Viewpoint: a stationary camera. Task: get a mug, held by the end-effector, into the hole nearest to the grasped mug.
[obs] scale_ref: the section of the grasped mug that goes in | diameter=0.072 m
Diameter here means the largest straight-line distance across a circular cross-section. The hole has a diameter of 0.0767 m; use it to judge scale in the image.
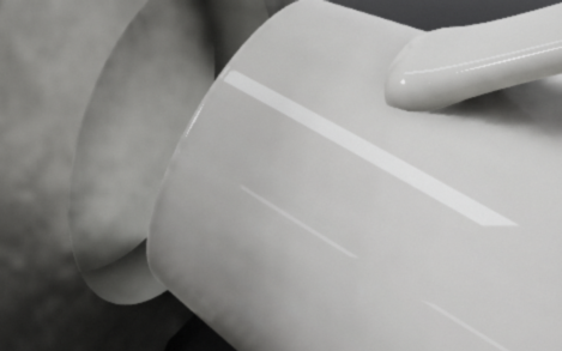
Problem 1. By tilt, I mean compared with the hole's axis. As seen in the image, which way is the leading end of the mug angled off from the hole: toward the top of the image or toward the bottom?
top

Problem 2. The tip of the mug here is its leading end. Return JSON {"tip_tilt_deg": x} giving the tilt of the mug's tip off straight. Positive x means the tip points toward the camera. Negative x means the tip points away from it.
{"tip_tilt_deg": 5}

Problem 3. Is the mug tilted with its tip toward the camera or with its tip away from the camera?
It's tilted 5° with its tip toward the camera.

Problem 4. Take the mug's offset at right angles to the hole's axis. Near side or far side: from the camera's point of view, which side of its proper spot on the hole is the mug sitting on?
Far side

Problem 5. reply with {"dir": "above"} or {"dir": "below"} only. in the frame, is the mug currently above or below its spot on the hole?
{"dir": "above"}

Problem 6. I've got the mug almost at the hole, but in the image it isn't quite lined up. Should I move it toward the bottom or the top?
bottom

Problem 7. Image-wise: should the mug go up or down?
Down
